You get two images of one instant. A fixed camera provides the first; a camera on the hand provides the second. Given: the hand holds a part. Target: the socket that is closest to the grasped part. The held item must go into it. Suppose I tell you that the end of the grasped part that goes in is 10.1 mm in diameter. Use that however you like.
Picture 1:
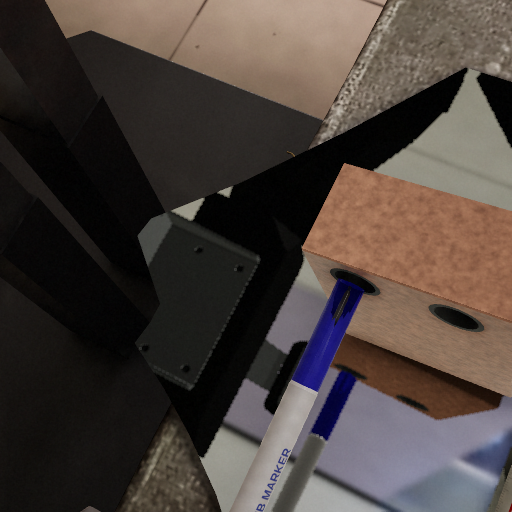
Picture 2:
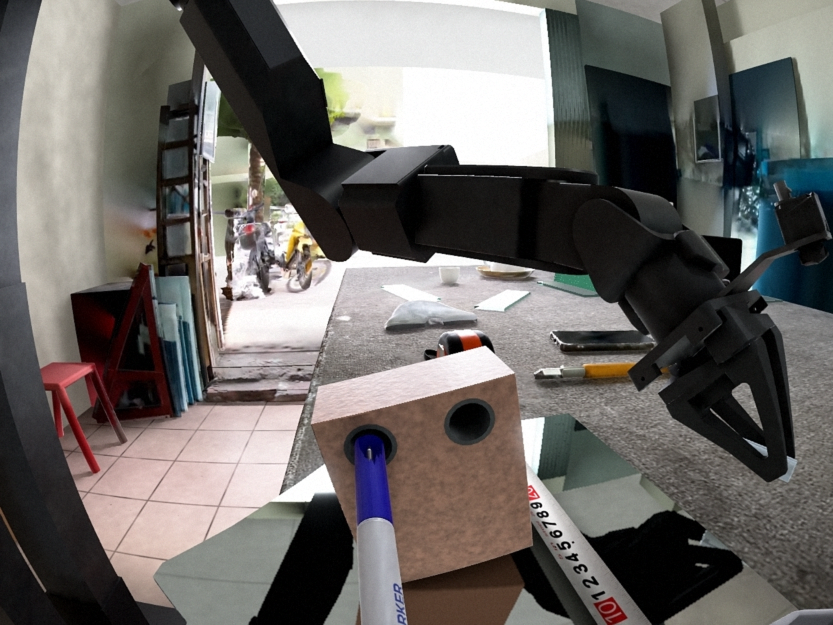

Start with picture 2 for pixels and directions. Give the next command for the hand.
Tilt the part's tail end 8 degrees toward the camera, pivoting on its leading end. Shift the part 2.3 mm away from the camera. Then guide it straight in.
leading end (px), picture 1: (351, 284)
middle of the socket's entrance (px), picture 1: (354, 282)
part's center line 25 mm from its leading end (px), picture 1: (320, 350)
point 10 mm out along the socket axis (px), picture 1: (343, 307)
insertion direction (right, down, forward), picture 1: [0.44, -0.86, 0.27]
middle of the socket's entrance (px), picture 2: (370, 447)
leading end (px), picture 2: (369, 445)
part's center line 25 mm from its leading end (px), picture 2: (372, 495)
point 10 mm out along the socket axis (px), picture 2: (371, 462)
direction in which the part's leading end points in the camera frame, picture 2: [-0.14, -0.34, 0.93]
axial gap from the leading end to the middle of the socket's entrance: 2.2 mm
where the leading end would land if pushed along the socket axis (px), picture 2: (368, 442)
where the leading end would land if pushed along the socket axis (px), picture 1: (353, 279)
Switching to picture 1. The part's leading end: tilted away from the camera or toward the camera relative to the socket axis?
toward
